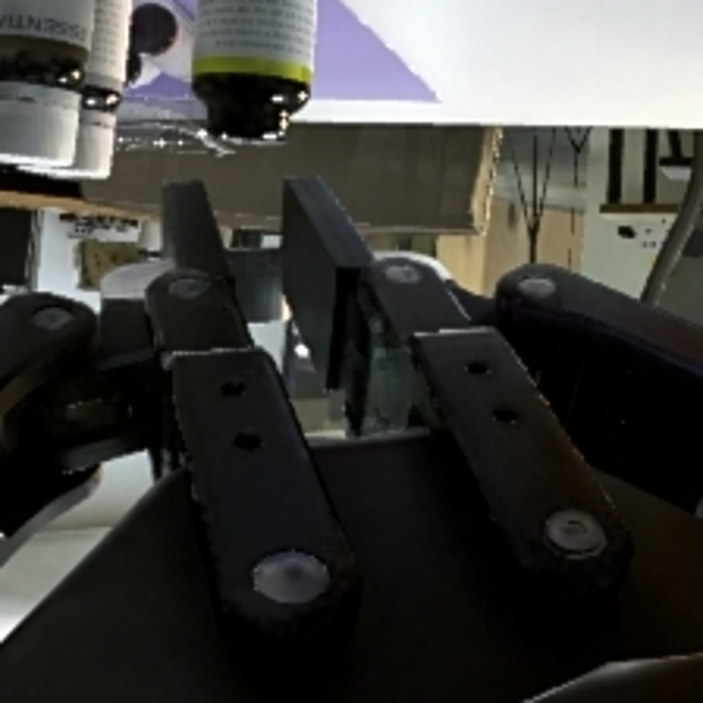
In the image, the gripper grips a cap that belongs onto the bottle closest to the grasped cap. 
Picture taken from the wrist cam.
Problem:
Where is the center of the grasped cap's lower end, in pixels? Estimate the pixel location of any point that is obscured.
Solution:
[234, 248]

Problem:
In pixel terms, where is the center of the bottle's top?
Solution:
[246, 139]

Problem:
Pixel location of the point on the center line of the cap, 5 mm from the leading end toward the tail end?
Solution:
[235, 274]

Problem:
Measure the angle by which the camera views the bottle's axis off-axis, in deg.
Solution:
84°

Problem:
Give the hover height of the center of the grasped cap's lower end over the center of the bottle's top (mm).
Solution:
21 mm

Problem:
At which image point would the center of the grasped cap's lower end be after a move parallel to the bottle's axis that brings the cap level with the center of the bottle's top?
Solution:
[244, 138]

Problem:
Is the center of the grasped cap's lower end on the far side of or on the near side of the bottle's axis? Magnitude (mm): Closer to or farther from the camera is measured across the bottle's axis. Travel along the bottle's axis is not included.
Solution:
Can't tell exactly from this view: probably between 12 mm to the near side and 13 mm to the far side. I'd look again from closer, or from another side.

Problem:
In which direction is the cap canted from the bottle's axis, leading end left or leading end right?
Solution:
Left

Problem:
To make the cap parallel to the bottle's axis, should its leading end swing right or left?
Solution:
Right
